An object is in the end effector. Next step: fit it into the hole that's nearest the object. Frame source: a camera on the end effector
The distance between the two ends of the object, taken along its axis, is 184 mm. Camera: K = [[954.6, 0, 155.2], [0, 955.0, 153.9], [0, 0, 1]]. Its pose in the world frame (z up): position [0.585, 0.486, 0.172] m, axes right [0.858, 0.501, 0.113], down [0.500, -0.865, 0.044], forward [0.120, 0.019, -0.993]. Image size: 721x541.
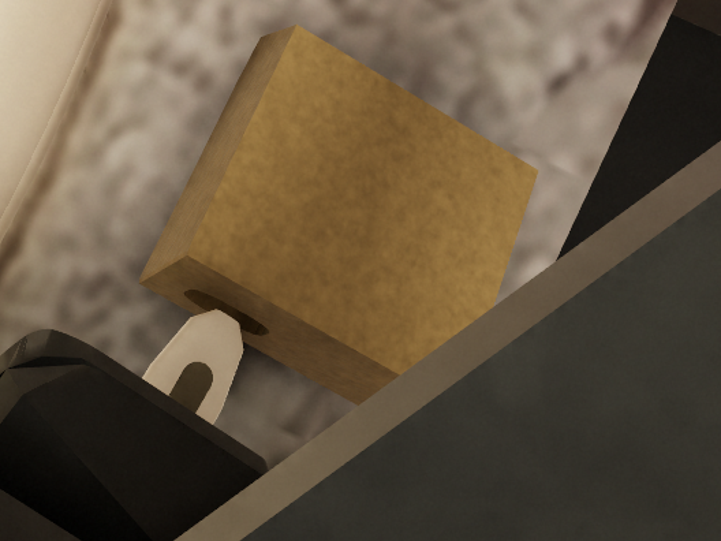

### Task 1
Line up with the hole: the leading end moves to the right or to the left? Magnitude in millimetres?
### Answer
0 mm

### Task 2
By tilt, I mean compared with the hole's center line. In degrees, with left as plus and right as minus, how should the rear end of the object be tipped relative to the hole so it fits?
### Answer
-6°

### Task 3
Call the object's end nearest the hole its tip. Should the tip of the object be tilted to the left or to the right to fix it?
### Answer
The tip should be tilted to the left.

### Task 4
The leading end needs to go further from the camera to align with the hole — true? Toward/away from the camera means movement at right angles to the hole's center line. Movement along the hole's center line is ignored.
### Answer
yes

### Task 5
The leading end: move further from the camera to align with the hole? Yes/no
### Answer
yes

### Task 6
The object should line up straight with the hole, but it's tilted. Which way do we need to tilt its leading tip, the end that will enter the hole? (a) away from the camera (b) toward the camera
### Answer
a

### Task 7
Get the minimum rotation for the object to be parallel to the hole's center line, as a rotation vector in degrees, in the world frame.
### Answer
[-8, 1, 4]

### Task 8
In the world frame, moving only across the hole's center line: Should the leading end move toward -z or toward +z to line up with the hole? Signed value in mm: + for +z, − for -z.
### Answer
-7

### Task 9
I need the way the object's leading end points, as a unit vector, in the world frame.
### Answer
[0.07, 0.97, -0.23]

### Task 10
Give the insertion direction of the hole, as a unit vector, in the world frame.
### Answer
[0.00, 0.93, -0.36]

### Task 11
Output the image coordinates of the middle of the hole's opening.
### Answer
(226, 312)

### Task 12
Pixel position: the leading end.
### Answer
(227, 316)

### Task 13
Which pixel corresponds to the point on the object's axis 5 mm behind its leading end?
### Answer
(210, 345)

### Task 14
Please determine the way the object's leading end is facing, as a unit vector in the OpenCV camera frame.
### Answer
[0.52, -0.81, 0.26]

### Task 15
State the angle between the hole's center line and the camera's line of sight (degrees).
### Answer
75

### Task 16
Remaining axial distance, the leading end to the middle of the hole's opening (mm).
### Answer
2 mm

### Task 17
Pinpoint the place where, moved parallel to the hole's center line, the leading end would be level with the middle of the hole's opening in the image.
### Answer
(233, 302)

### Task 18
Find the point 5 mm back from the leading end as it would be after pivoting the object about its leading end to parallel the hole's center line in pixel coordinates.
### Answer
(213, 346)
